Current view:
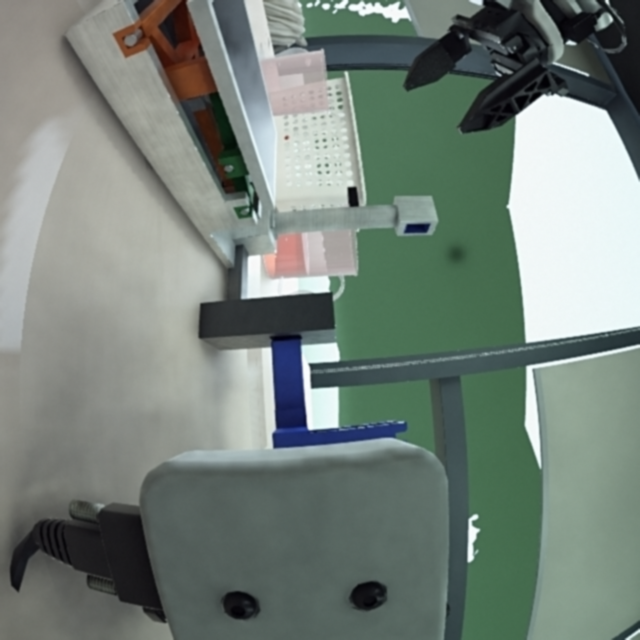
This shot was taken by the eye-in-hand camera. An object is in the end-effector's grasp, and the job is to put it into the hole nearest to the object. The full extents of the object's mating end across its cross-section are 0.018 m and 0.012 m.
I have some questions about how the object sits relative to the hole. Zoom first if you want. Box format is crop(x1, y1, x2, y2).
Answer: crop(210, 310, 350, 450)
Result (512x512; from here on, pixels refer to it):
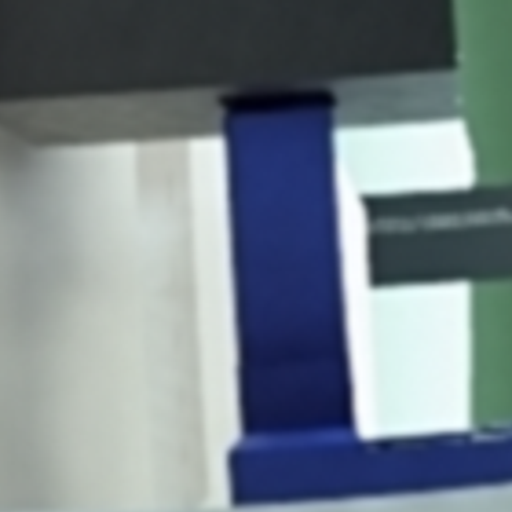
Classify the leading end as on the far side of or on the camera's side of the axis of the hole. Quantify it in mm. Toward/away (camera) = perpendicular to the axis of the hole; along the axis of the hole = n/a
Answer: Can't tell exactly from this view: probably between 5 mm to the camera's side and 6 mm to the far side. A closer look or another angle would help.
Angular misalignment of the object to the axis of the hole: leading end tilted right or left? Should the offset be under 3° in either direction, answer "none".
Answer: none
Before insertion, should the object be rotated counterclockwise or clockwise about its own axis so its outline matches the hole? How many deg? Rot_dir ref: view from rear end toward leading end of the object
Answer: 7.4° counterclockwise
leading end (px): (278, 113)
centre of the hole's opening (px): (278, 102)
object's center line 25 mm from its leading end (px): (287, 263)
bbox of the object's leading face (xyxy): [222, 103, 332, 124]
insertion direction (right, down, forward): [-0.06, -0.96, 0.29]
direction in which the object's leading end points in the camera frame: [-0.08, -0.96, 0.26]
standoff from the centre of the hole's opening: 2 mm
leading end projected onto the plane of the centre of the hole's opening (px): (278, 102)
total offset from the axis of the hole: 0 mm
